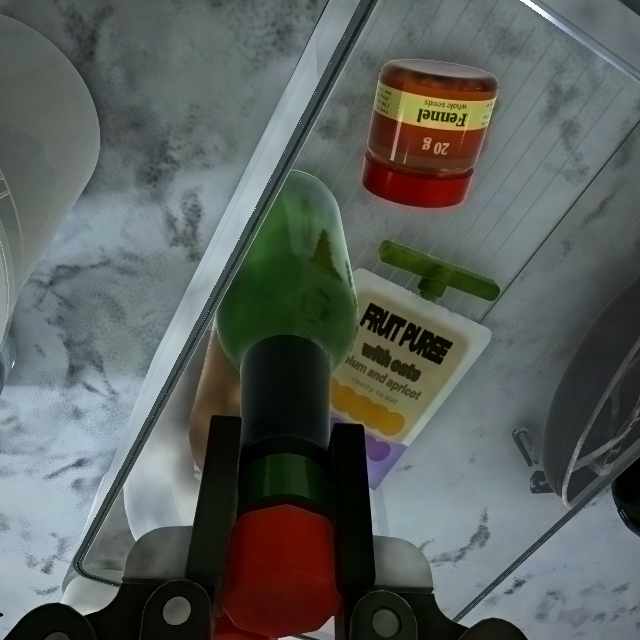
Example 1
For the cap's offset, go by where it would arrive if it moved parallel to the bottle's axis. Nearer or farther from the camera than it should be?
farther

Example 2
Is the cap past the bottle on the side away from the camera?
Yes

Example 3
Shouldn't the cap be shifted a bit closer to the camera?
Yes
